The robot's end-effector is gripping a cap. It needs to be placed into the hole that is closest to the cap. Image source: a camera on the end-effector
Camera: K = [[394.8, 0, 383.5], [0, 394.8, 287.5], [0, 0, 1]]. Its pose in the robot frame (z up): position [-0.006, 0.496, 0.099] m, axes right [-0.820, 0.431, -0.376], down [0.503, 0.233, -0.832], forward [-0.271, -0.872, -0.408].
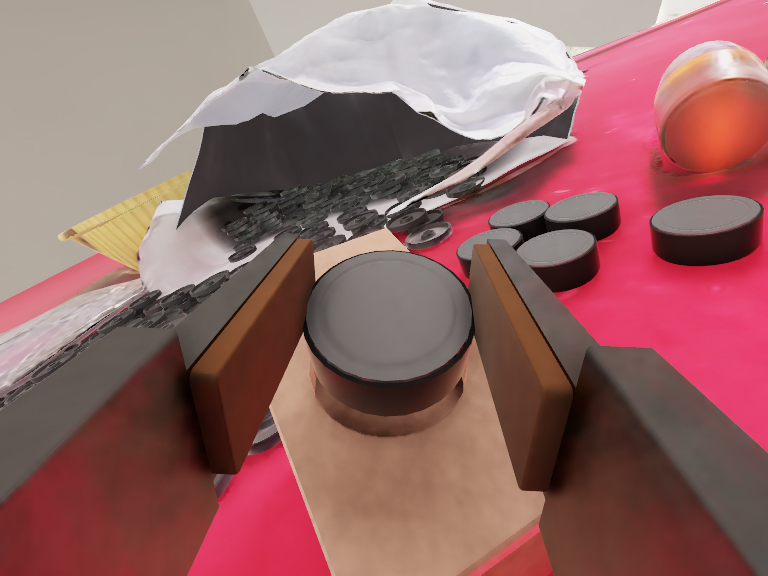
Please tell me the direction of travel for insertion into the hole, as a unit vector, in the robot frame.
[0.15, -0.42, -0.89]
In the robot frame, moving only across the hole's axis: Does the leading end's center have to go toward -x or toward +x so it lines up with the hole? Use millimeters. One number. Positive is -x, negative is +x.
-0.2
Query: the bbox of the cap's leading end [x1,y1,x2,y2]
[313, 289, 465, 419]
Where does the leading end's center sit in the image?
(389, 346)
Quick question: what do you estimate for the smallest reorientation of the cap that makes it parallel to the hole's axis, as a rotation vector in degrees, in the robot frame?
[4, -1, 1]
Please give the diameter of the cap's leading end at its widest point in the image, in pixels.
153
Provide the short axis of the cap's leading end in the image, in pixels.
129
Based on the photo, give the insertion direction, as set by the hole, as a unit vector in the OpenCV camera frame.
[0.03, 0.72, 0.69]
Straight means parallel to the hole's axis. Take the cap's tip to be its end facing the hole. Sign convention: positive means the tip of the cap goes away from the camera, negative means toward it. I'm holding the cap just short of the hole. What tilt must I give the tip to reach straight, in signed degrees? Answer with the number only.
-4
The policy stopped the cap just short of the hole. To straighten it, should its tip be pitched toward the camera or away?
Its tip should be pitched toward the camera.
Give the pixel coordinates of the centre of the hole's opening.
(387, 361)
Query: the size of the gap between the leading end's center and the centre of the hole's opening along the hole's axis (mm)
6.4
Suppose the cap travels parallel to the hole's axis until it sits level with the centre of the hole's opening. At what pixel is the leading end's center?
(389, 362)
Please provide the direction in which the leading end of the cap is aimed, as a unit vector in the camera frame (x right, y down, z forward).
[0.01, 0.67, 0.74]
